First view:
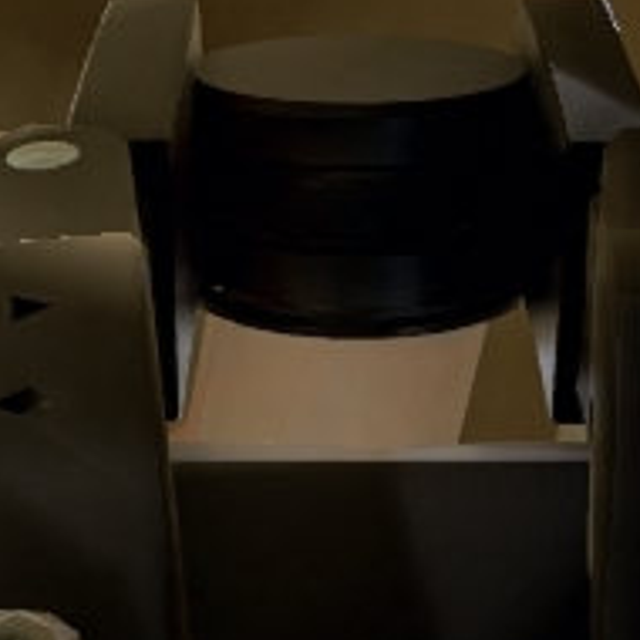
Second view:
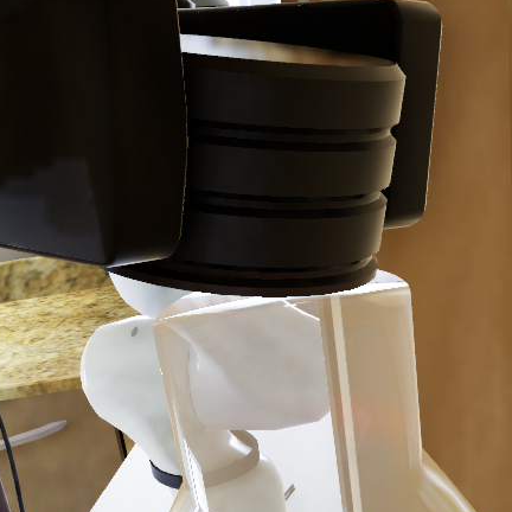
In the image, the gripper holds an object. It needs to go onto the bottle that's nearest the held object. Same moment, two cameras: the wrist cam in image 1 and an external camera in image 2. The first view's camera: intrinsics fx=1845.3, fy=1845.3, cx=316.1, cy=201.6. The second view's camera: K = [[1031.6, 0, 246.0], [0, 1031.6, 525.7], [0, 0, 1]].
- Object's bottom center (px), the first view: (358, 281)
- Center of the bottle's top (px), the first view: (352, 289)
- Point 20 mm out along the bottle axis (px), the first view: (396, 84)
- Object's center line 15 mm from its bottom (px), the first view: (358, 111)
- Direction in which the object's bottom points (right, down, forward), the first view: [0.01, 0.96, 0.27]
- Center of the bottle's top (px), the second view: (279, 306)
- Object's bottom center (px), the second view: (227, 256)
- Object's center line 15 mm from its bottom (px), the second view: (240, 93)
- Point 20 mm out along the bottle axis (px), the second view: (249, 85)
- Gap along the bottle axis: 0.42 cm
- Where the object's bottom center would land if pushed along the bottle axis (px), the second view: (233, 297)
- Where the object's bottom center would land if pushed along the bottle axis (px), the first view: (349, 324)
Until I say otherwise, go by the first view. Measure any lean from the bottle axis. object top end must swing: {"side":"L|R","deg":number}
{"side":"R","deg":12}
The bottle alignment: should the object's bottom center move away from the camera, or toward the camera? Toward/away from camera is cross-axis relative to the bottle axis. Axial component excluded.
Away
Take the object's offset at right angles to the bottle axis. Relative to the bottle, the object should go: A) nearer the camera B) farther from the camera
B
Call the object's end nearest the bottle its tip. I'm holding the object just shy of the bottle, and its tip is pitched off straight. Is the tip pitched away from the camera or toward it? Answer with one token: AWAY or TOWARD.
TOWARD
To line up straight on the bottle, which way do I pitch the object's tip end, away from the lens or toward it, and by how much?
Away from the lens, 7°
